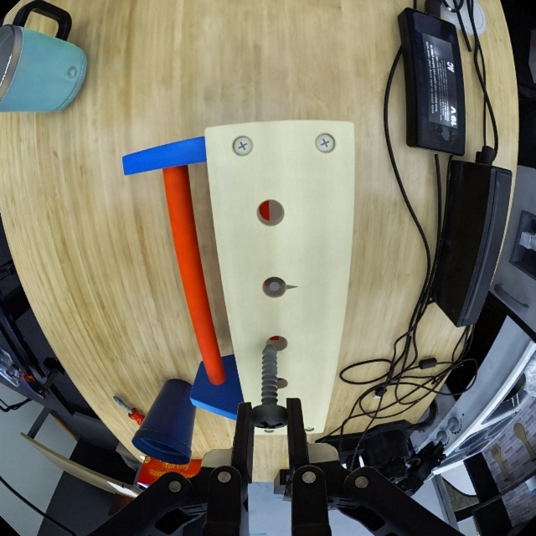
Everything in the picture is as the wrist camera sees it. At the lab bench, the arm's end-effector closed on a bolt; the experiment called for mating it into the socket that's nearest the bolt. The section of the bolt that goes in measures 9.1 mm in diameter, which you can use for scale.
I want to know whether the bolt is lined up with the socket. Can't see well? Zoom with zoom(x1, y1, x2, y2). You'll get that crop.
zoom(220, 310, 320, 410)
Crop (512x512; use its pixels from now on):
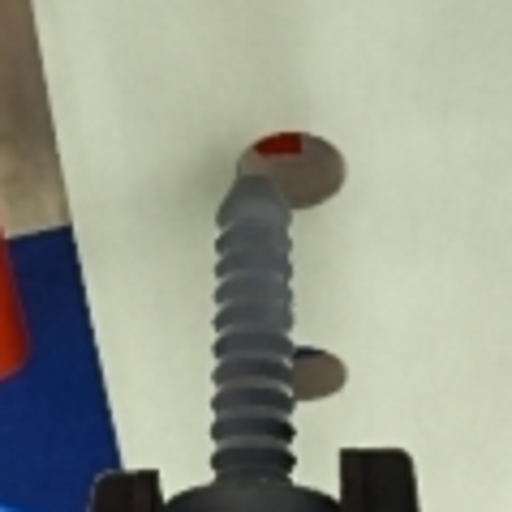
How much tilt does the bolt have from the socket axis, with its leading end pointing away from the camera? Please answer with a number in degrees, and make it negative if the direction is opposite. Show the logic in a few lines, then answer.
If it were straight, the bolt would be seen about 43° from end-on
It's seen about 57° from end-on
Its back end leans 57 - 43 = 14° away from the camera, so its leading end points toward the camera
Answer: -14
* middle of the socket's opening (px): [292, 172]
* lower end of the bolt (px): [254, 187]
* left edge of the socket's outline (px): [241, 171]
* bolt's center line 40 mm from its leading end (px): [252, 499]
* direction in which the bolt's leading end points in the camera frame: [0.01, -0.62, 0.78]
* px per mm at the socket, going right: 8.3
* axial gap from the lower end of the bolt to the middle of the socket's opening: 2.7 mm
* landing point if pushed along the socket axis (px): [254, 172]
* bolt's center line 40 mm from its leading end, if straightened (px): [244, 458]
